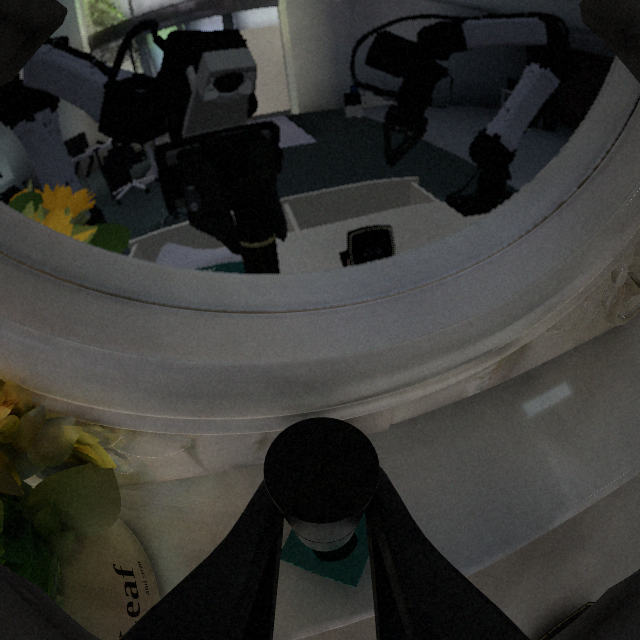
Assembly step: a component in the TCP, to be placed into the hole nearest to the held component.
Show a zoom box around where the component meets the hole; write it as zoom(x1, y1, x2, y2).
zoom(250, 440, 400, 590)
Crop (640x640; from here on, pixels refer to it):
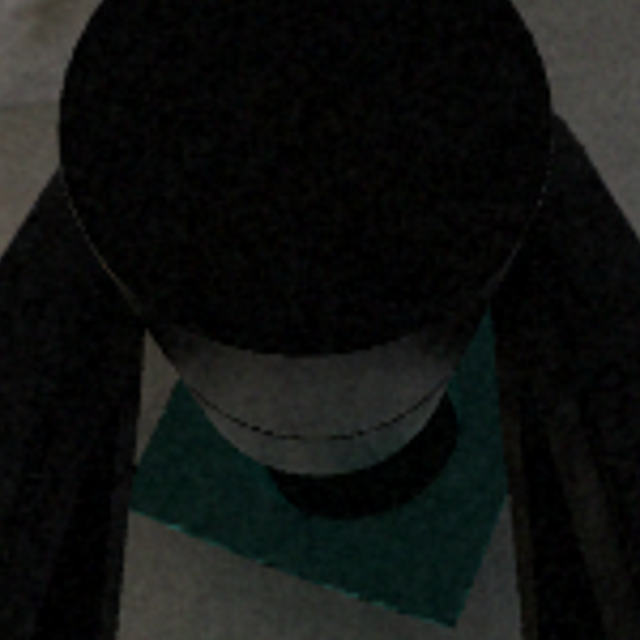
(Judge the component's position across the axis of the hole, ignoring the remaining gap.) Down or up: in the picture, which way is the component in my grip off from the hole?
up
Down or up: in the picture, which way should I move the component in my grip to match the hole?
down
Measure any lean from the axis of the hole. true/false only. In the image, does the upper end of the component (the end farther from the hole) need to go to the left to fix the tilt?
true
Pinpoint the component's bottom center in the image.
(319, 356)
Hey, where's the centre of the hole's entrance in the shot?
(344, 410)
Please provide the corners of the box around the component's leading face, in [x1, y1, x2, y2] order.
[192, 240, 447, 476]
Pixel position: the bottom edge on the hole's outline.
(345, 519)
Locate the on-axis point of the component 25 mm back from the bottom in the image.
(316, 308)
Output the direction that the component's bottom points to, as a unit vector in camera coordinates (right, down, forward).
[0.02, 0.71, 0.70]
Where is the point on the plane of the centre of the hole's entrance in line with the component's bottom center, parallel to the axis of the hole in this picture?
(333, 383)
